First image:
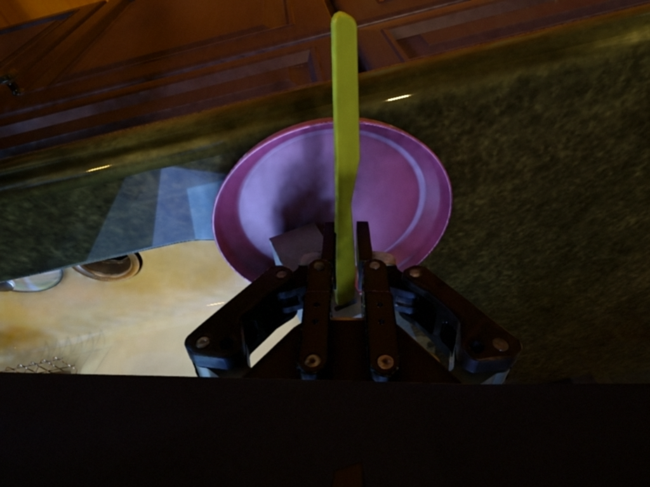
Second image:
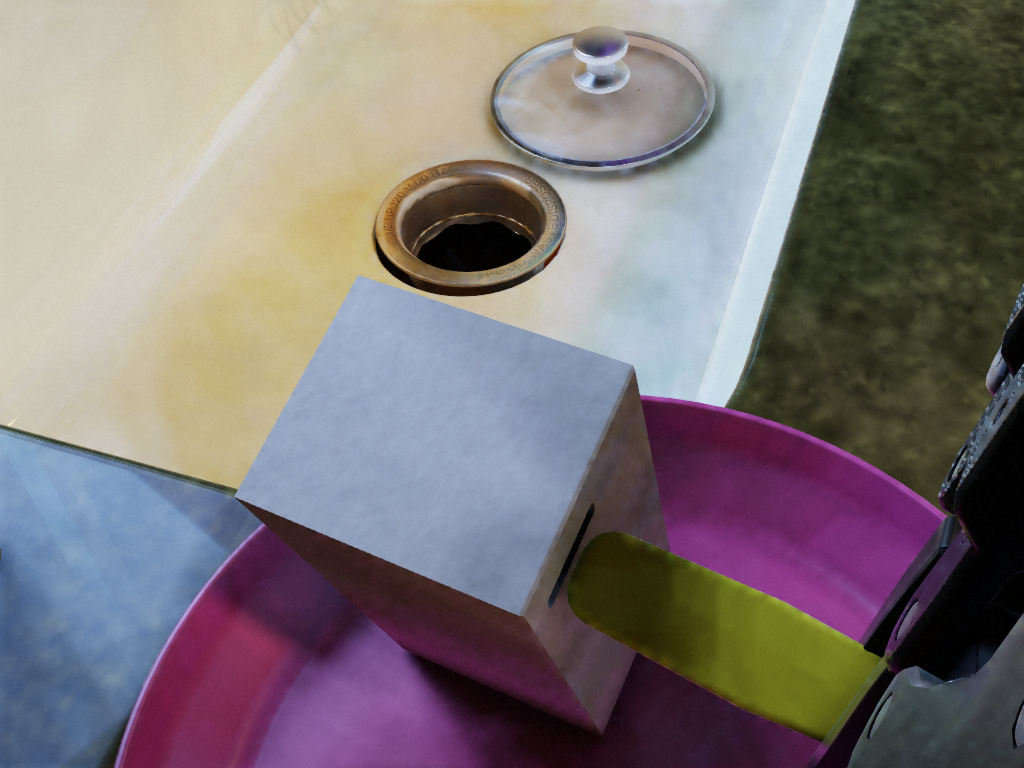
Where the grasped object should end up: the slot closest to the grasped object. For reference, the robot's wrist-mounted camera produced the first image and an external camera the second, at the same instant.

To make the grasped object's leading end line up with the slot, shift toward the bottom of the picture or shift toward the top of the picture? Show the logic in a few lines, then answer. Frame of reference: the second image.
Leading end at [576, 563], slot at [571, 555]
Gap along the axis ≈ 0.8 mm
Pushed straight in, it lands at [571, 561]
Its miss has a component of 6.1 px toward the bottom of the picture
Scale that way ≈ 6.88 px/mm
Offset = 6.1 / 6.88 = 0.9 mm
Final answer: up
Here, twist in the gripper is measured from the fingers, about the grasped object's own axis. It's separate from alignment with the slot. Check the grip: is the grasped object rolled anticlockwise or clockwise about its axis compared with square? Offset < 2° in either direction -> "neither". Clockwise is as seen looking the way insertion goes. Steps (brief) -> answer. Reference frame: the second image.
Across its leading end, its midline runs from [559, 598] to [593, 528]
Square in the fingers, that would run from [559, 590] to [592, 537]
So it's rolled about 34° anticlockwise
Final answer: anticlockwise
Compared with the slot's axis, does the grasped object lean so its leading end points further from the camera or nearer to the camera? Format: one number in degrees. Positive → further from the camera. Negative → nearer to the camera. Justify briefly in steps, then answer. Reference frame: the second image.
Leading end at [576, 563]
30 mm back along its center line: [767, 658]
If it were straight, that would be at [774, 641]
The difference has a component of 1.1 px further from the camera
At about 0.47 px/mm, that's 1.1 / 0.47 = 2.3 mm
Its rear end leans asin(2.3 / 30) = 4° that way, so its leading end points nearer to the camera
Final answer: -4
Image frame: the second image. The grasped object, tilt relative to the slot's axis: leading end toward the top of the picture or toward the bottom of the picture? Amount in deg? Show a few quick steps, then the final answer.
Leading end at [576, 563]
30 mm back along its center line: [767, 658]
If it were straight, that would be at [774, 641]
The difference has a component of 18.6 px toward the bottom of the picture
At about 7.25 px/mm, that's 18.6 / 7.25 = 2.6 mm
Its rear end leans asin(2.6 / 30) = 5° that way, so its leading end points toward the top of the picture
Final answer: up, 5°
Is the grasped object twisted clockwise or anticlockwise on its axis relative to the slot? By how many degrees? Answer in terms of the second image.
anticlockwise, 8°
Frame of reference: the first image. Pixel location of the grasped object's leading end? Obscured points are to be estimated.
[345, 302]
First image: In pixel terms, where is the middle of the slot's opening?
[345, 305]
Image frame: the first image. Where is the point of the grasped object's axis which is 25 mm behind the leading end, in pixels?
[345, 276]
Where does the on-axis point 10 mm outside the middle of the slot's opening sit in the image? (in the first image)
[345, 296]
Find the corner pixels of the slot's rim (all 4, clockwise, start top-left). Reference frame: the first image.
[333, 307], [355, 298], [357, 302], [335, 311]
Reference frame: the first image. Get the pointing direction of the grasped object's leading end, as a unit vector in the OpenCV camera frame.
[0.05, 0.76, 0.64]
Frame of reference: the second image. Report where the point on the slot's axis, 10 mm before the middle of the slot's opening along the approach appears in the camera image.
[635, 579]
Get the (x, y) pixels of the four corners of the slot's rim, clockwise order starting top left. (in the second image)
[592, 500], [595, 509], [550, 610], [546, 603]
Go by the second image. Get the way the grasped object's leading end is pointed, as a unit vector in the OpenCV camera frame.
[-0.88, -0.40, 0.26]
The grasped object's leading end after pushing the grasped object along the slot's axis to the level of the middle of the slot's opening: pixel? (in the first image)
[345, 302]
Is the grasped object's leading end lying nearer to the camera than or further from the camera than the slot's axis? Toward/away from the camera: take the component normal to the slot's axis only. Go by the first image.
further
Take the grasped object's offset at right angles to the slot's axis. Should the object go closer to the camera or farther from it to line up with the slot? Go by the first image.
Closer
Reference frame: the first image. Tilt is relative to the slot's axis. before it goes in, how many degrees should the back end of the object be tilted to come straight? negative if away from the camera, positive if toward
+7°
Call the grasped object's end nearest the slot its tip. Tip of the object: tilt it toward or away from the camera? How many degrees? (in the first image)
Away, 7°
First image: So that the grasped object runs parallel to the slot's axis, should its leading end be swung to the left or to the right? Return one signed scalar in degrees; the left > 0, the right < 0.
-1
